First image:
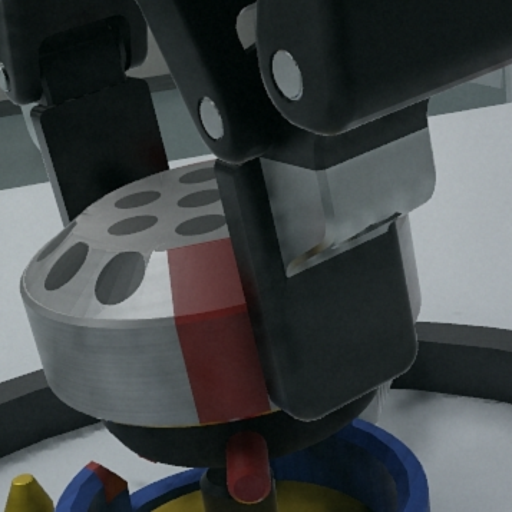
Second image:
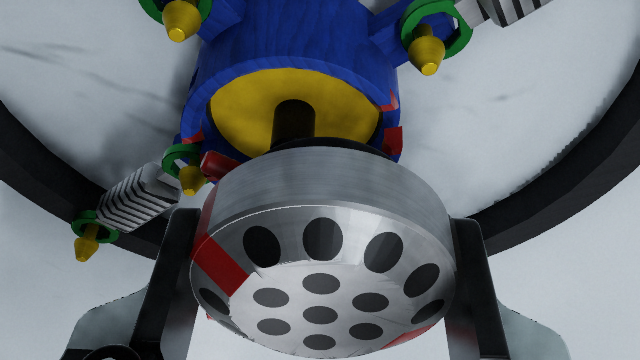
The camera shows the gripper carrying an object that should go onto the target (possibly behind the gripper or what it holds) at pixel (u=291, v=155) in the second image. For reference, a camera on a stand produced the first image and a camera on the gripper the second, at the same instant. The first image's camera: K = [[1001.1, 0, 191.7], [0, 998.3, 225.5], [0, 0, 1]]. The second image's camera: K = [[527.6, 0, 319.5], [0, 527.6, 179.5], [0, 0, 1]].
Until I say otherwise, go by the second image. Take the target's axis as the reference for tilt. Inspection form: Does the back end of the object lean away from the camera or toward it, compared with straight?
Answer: The back end leans 6° toward the camera.
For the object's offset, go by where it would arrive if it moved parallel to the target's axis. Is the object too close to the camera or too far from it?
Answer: Too far
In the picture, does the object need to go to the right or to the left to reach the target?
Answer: It needs to go to the left.
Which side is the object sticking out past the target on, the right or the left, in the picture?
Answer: right
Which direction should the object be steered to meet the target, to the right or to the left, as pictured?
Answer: It should be steered to the left.
